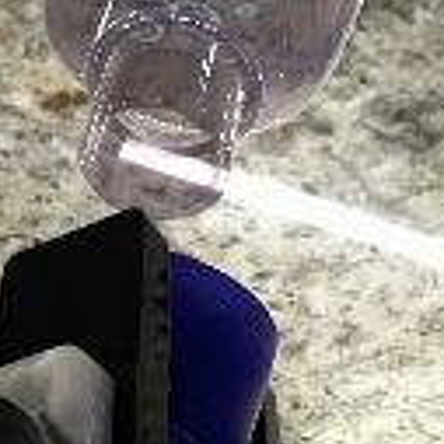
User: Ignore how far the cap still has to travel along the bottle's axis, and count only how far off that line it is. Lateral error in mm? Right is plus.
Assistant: 7.9 mm

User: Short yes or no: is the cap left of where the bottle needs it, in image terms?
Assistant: No

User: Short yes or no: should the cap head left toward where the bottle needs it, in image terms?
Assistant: Yes

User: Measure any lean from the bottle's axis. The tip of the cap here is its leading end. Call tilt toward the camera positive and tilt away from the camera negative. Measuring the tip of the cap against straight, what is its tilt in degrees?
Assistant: +9.8°

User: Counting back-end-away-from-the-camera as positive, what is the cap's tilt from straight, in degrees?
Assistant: 9.8 degrees

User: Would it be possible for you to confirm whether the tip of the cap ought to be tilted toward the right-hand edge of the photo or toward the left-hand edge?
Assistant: It ought to be tilted toward the left-hand edge.

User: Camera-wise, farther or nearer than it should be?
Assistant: Farther
